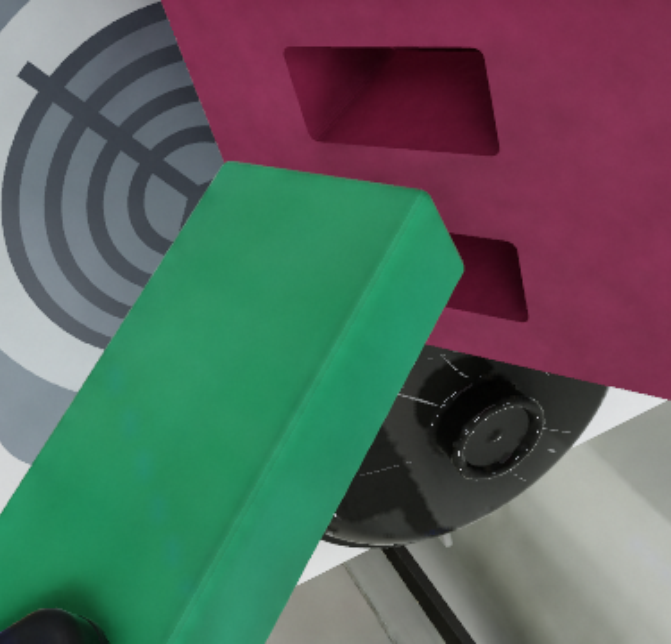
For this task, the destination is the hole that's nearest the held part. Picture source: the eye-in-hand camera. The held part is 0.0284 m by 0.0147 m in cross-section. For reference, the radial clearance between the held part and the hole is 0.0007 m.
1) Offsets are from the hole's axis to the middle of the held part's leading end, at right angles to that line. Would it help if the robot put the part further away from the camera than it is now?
Yes

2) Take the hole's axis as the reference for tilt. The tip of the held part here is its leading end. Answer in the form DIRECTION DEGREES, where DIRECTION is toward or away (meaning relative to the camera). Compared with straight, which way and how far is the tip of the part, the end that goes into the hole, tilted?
toward 12

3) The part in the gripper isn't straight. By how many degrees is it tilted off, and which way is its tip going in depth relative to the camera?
12°, tip toward the camera

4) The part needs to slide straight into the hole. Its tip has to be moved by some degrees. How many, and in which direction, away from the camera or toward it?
12 degrees, away from the camera.

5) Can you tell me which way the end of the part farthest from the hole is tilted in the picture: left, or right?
Right

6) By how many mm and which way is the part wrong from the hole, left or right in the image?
4 mm right

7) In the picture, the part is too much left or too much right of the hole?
Too much right

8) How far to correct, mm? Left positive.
4 mm
